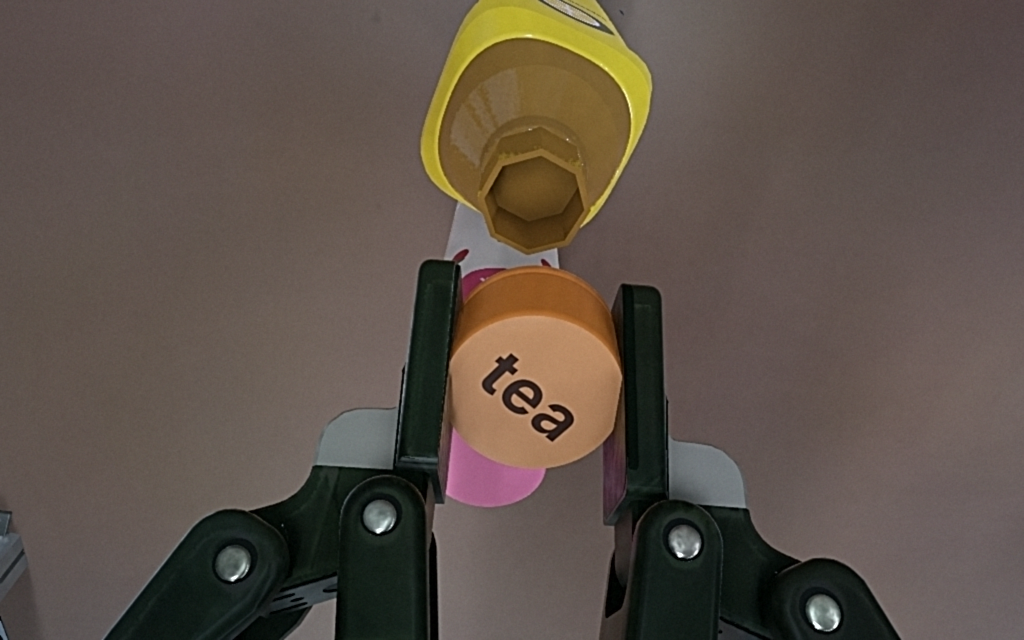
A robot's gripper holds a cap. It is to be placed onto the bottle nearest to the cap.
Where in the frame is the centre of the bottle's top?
(534, 204)

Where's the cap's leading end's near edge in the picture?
(533, 262)

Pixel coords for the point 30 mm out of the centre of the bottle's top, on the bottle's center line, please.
(535, 265)

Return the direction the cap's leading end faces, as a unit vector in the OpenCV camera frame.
[0.04, -0.45, 0.89]

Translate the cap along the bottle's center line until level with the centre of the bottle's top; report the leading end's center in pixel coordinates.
(533, 255)

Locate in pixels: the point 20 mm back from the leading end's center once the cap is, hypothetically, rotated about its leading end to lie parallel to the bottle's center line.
(534, 403)

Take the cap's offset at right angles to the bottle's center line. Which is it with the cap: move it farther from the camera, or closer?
Move it closer to the camera, 13.0 mm.

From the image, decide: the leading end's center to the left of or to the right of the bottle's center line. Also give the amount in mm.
Left, 0.4 mm

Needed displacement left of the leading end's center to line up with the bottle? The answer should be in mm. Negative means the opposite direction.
-0.4

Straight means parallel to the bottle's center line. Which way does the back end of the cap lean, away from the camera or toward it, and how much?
Toward the camera, 5 degrees.

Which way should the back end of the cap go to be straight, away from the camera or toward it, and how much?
Away from the camera, 5 degrees.
